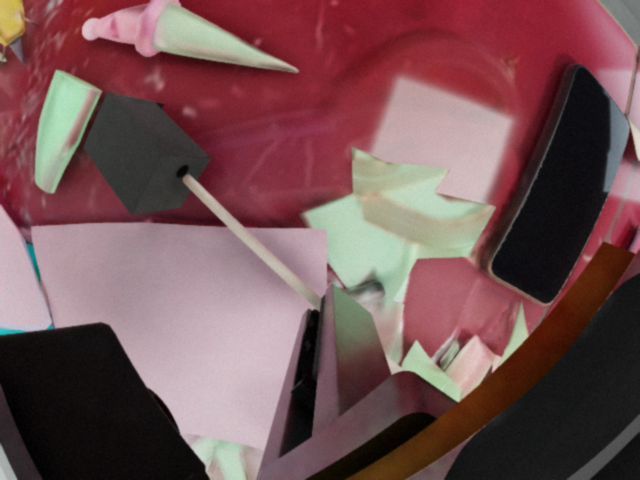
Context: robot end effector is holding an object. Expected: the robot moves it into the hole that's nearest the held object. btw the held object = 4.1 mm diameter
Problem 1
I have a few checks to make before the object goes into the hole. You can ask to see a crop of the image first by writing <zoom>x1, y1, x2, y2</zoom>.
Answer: <zoom>140, 130, 240, 230</zoom>
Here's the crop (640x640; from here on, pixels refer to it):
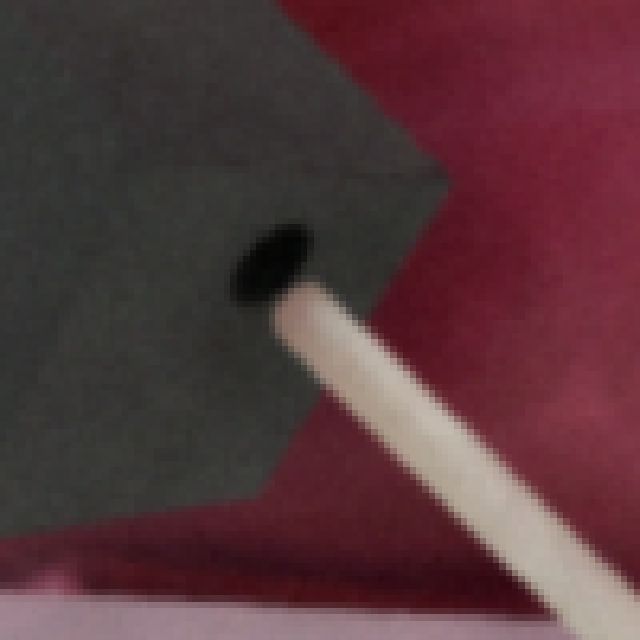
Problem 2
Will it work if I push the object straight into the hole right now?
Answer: Yes. It's lined up and straight, so push it straight in.
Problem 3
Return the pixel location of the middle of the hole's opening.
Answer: (271, 265)
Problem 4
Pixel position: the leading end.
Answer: (294, 305)
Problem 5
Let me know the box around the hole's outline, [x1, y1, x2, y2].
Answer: [231, 224, 311, 305]
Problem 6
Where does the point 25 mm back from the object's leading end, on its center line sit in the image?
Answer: (544, 553)
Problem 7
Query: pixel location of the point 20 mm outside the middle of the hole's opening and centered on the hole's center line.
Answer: (460, 463)
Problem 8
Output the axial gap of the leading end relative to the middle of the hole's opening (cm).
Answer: 0.32 cm
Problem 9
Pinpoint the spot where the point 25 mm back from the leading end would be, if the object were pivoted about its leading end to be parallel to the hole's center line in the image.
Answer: (539, 561)
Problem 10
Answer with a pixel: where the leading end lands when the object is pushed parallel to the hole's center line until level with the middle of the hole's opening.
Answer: (265, 274)
